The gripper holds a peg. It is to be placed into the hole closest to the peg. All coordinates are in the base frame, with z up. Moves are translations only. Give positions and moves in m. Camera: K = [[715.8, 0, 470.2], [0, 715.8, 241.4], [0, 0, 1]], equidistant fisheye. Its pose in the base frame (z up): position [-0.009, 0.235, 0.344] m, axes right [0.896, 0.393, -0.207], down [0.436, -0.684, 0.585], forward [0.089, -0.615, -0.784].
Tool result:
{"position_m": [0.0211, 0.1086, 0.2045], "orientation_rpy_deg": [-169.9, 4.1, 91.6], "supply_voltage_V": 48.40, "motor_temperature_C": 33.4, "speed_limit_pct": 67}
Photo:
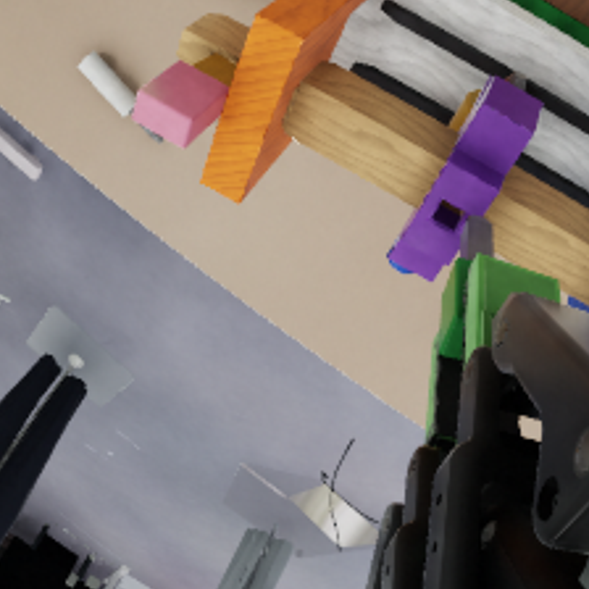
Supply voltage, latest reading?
48.40 V
